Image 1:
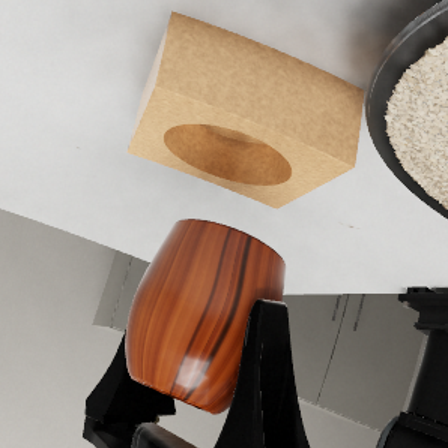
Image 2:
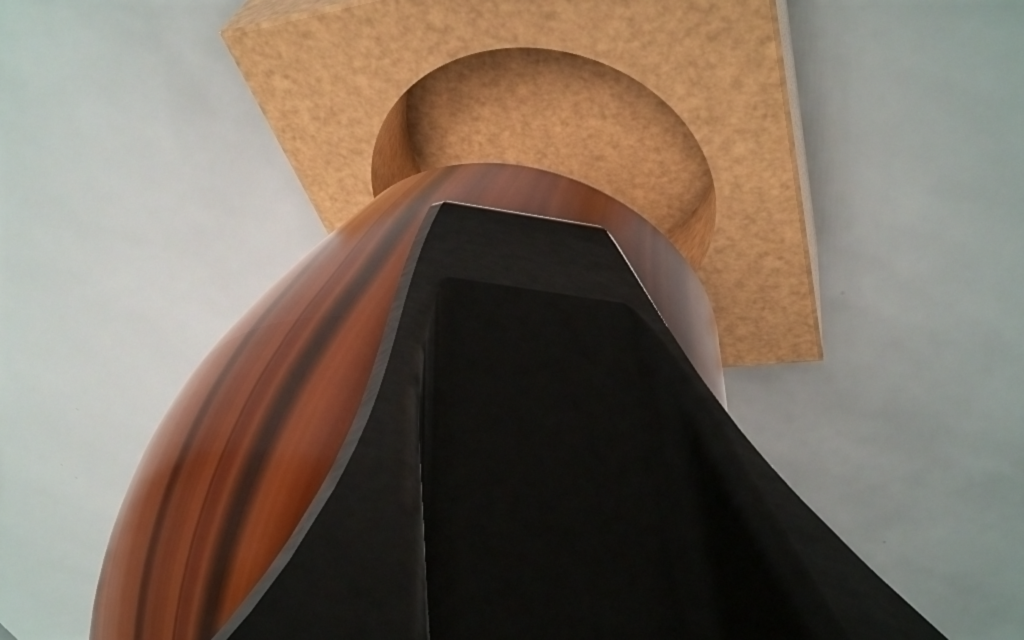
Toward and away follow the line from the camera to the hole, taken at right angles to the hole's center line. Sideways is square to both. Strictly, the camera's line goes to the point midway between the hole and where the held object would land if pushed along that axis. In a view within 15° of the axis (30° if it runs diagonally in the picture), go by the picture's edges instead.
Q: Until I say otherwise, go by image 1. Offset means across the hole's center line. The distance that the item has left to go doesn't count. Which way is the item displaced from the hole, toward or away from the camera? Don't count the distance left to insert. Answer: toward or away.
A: toward
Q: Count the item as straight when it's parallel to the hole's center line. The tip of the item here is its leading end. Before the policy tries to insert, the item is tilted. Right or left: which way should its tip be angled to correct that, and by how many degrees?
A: Left, 3 degrees
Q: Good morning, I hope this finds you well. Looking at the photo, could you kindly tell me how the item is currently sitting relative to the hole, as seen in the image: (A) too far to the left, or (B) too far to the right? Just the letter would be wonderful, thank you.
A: B
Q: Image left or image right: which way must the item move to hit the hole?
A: Image left
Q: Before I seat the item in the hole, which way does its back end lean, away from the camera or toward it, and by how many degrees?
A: Toward the camera, by 4 degrees.
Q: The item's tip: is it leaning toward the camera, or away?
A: away
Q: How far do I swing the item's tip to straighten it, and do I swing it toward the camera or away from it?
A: 4°, toward the camera
